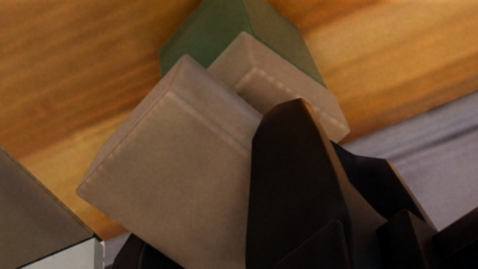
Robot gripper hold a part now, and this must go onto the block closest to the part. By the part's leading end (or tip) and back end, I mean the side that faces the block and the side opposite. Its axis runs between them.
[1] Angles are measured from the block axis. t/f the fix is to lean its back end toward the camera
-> false
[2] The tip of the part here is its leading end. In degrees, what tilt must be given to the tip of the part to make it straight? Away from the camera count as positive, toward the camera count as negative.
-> -13°
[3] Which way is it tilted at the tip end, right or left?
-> right
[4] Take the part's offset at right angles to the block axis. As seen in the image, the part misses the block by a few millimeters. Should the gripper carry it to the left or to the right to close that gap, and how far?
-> To the right, 2.9 mm
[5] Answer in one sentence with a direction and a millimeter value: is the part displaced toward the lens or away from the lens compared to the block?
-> It is displaced 1.0 mm away from the lens.
